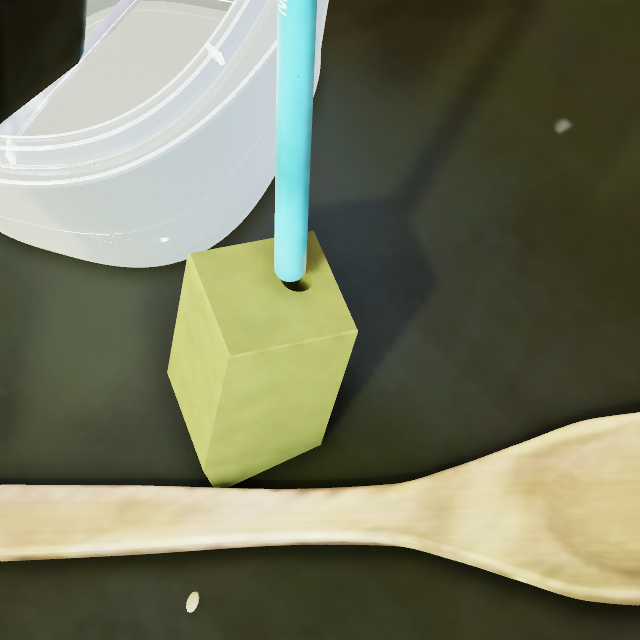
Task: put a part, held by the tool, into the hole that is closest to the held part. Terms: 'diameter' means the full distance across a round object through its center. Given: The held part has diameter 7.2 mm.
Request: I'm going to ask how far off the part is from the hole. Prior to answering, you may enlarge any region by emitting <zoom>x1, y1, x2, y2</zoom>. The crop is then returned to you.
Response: <zoom>230, 200, 370, 340</zoom>
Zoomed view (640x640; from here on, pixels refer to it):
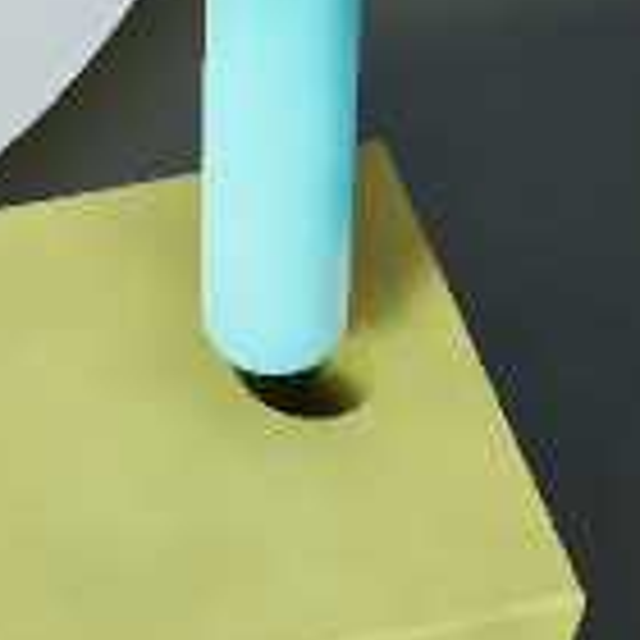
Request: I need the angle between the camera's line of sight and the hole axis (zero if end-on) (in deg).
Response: 38°
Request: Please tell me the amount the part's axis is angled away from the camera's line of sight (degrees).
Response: 33°
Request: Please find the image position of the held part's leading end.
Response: (274, 322)
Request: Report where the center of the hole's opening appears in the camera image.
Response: (307, 356)
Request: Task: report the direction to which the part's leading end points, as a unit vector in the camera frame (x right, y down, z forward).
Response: [-0.03, 0.52, 0.85]
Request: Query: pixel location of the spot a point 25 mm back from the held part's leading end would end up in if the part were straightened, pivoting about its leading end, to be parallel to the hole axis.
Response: (356, 4)
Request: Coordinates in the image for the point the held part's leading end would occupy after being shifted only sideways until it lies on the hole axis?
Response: (318, 311)
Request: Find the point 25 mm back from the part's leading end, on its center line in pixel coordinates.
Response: (282, 29)
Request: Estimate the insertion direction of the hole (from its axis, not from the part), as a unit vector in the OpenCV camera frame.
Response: [-0.17, 0.58, 0.80]
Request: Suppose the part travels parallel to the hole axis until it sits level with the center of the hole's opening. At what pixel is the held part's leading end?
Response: (262, 367)
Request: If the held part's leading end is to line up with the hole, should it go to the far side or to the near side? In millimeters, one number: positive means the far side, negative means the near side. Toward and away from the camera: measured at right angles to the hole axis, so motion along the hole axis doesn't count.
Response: 1
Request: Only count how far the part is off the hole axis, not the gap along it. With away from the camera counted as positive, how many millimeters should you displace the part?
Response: 1 mm
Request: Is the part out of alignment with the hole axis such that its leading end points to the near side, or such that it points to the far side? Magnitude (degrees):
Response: far side, 6°
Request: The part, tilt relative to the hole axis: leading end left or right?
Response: right
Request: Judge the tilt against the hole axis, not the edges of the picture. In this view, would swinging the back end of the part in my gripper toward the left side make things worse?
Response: Yes
